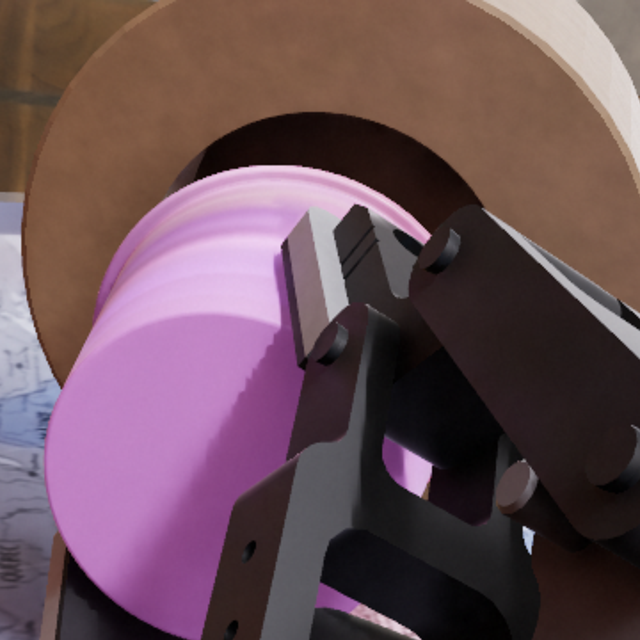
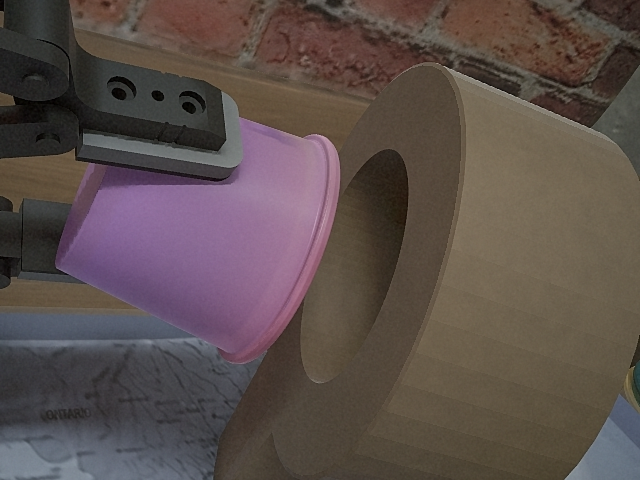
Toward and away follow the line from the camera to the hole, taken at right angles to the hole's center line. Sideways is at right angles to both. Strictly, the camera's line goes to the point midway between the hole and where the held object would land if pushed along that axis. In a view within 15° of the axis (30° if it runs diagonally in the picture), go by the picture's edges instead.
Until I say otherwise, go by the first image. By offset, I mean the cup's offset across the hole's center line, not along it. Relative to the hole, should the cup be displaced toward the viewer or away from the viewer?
Toward the viewer
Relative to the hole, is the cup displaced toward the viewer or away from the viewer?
Away from the viewer
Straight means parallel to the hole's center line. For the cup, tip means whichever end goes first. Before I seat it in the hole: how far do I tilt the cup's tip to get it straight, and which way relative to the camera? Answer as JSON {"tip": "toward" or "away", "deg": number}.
{"tip": "toward", "deg": 6}
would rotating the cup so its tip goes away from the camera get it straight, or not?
no
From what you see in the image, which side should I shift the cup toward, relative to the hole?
The right
